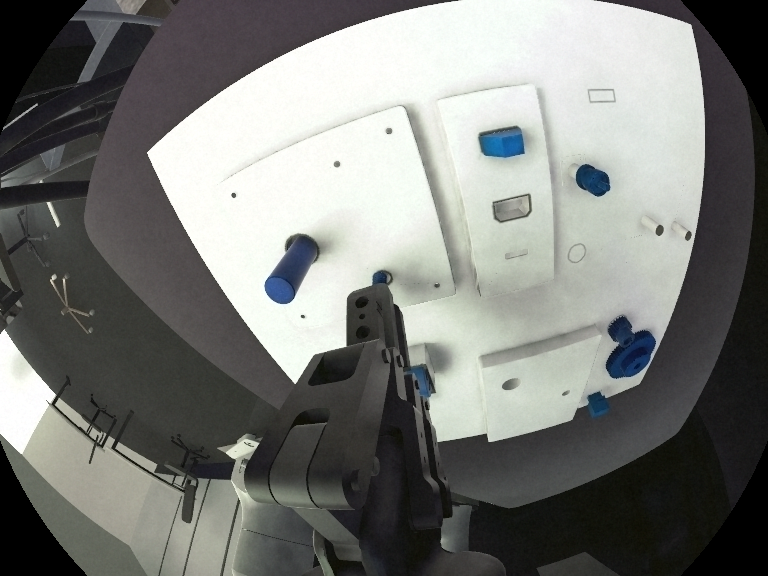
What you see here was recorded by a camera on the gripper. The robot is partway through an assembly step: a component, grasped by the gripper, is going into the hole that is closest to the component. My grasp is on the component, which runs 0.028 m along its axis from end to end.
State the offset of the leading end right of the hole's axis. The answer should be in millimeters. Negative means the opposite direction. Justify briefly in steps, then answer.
Leading end at (380, 276), hole at (382, 278)
Gap along the axis ≈ 2.3 mm
Pushed straight in, it lands at (380, 273)
Its miss has a component of 2.8 px left
Scale that way ≈ 1.74 px/mm
Offset = 2.8 / 1.74 = 1.6 mm
=> -1.6

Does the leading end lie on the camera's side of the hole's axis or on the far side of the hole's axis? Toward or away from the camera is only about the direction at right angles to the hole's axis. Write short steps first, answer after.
Leading end at (380, 276), hole at (382, 278)
Gap along the axis ≈ 2.3 mm
Pushed straight in, it lands at (380, 273)
Its miss has a component of 4.7 px towards the camera
Scale that way ≈ 1.46 px/mm
Offset = 4.7 / 1.46 = 3.2 mm
=> camera's side

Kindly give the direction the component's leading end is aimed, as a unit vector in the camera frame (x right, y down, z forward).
[0.06, -0.77, 0.64]

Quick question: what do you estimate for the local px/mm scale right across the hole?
1.7
